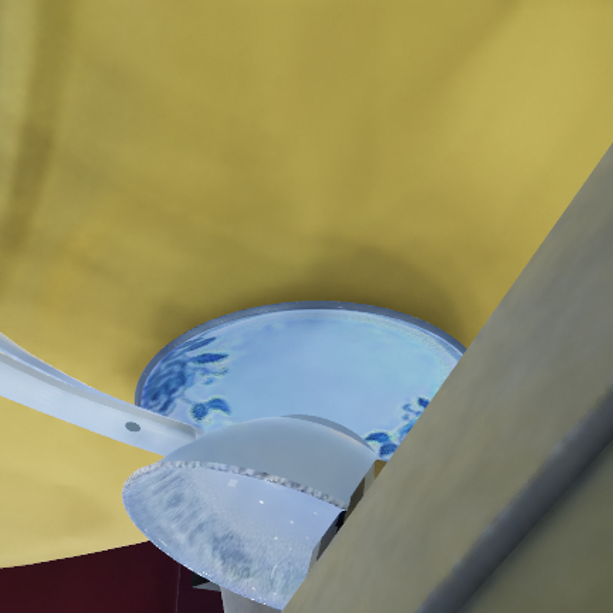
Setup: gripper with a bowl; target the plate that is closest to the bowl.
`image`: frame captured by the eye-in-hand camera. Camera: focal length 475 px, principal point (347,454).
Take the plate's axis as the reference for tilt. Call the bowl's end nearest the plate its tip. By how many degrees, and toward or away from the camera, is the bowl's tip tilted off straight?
8 degrees, away from the camera.
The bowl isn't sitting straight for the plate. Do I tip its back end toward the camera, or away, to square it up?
Away
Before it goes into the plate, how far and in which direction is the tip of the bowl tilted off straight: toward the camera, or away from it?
8° away from the camera
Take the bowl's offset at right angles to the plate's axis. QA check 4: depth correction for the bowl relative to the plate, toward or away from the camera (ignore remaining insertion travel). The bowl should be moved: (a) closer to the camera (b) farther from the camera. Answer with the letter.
b
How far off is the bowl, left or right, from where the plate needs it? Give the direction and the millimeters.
1.4 mm right
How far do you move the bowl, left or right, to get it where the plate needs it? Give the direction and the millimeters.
1.4 mm left
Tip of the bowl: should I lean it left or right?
Left.
